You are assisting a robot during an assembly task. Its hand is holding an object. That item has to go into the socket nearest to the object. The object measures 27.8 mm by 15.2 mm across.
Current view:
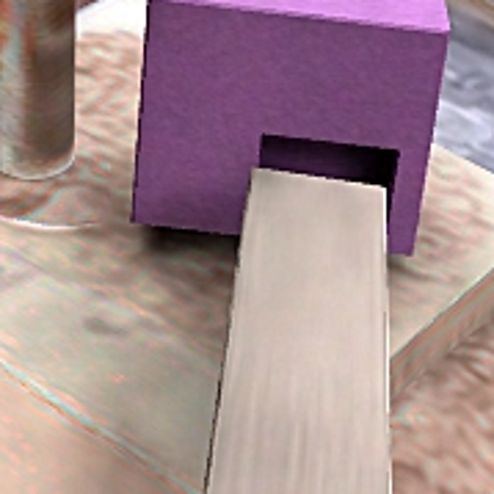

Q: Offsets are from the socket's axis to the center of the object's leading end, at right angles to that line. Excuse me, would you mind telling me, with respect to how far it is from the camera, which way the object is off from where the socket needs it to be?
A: Too near the camera
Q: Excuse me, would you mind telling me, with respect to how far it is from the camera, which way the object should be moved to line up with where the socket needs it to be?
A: Farther from the camera
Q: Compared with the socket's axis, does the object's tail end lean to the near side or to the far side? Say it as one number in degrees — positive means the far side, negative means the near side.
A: 6
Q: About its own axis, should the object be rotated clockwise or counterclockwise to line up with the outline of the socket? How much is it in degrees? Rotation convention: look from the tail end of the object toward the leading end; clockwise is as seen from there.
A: counterclockwise, 2°
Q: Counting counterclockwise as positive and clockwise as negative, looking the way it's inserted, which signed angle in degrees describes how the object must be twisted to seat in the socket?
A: 2°
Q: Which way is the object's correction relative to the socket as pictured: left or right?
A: Right
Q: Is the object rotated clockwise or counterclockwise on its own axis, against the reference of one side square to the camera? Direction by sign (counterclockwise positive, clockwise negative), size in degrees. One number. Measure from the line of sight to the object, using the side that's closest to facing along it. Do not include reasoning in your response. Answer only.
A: -6
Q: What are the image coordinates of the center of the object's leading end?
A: [312, 207]
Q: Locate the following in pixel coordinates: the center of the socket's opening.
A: [325, 179]
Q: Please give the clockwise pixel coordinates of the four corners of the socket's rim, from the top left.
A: [260, 133], [400, 150], [388, 223], [252, 207]
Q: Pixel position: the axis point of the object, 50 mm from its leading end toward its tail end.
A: [303, 352]
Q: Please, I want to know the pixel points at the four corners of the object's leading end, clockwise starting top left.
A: [251, 165], [386, 185], [373, 248], [241, 228]
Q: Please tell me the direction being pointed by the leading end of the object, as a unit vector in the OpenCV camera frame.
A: [0.06, -0.51, 0.86]
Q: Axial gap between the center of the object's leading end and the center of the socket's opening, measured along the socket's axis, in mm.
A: 21.3 mm
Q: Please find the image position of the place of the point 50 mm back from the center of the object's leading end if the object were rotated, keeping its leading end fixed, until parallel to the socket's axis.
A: [305, 327]
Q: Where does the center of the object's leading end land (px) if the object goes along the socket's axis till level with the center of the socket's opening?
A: [315, 166]
